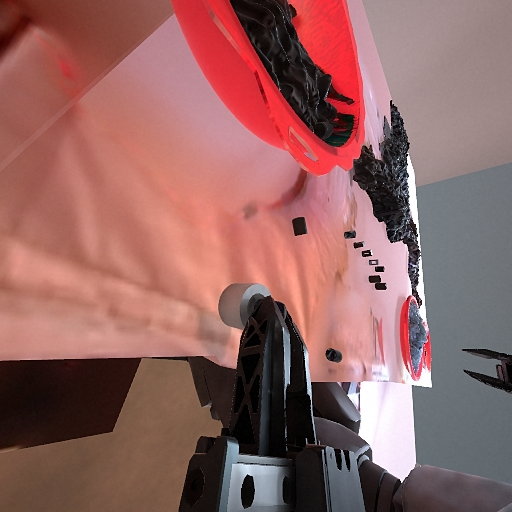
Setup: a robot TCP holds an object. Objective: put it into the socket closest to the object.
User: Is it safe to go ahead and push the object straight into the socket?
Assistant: Not yet. Tilt the object's tail end 3° toward the top of the picture, pivoting on its leading end. Shift the object 2 mm toward the viewer. Then slide it straight in.
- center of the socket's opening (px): (257, 307)
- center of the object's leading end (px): (260, 308)
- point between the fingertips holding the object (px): (275, 302)
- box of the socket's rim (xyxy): [247, 293, 267, 322]
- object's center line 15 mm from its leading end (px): (276, 312)
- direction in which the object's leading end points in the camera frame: [-0.69, 0.03, 0.72]
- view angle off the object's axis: 46°
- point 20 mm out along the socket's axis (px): (279, 310)
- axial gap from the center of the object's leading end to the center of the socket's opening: 1 mm
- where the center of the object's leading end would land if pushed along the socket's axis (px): (259, 308)
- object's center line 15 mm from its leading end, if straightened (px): (276, 310)
